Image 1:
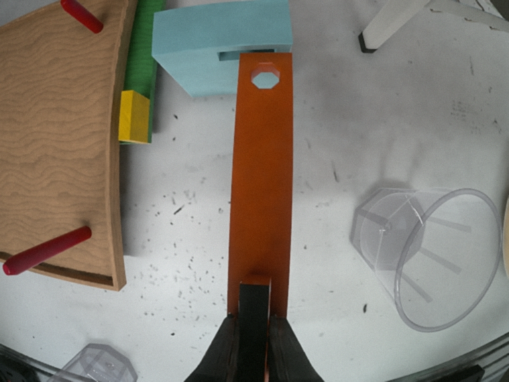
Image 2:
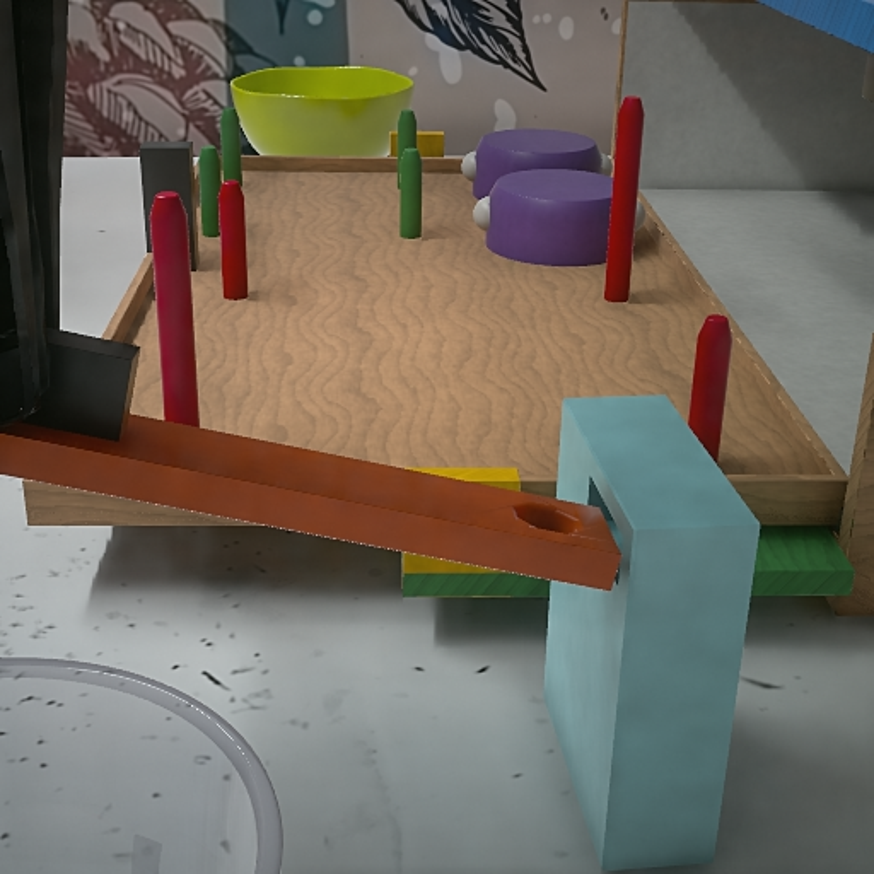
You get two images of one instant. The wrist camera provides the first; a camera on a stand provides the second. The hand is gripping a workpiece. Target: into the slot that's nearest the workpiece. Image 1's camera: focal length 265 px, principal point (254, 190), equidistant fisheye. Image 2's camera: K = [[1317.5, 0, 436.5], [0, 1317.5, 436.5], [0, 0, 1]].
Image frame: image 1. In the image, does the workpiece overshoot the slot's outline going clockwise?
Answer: No.

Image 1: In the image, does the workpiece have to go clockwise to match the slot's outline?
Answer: Yes.

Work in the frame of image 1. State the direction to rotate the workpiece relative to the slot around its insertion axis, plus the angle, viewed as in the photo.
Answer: clockwise, 5°

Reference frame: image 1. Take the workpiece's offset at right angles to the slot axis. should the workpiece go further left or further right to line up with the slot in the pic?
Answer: further left

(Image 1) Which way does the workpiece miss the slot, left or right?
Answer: right

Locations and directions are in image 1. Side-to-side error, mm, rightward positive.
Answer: 9 mm

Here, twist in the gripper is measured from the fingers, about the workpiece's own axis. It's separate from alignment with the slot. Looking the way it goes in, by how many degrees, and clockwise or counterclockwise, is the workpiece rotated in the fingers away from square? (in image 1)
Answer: It's rotated 6° counterclockwise away from square.

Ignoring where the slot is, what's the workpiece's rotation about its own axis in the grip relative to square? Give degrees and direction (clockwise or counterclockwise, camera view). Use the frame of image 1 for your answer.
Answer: 6° counterclockwise

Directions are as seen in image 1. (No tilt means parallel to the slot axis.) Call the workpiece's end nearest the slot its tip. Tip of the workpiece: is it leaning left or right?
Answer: Right.

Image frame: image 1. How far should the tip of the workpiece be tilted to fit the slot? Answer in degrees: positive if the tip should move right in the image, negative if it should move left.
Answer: -5°

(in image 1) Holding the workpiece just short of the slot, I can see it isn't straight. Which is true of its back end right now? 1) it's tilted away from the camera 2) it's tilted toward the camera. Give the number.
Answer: 2

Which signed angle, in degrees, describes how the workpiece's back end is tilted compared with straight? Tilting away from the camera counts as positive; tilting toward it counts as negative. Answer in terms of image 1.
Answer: -13°
